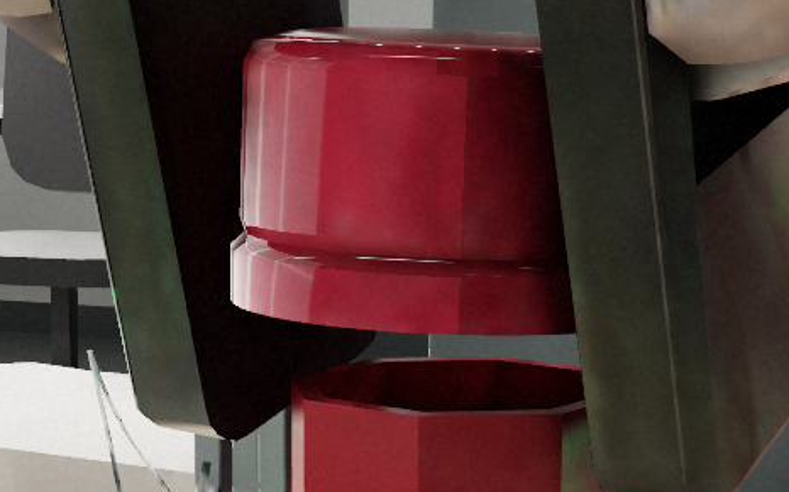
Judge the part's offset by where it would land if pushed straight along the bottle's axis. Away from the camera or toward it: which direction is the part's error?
Toward the camera.

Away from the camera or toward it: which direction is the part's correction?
Away from the camera.

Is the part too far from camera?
No

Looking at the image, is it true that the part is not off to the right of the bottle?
Yes

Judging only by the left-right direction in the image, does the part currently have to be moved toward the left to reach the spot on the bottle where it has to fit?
No

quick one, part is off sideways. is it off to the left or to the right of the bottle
to the left
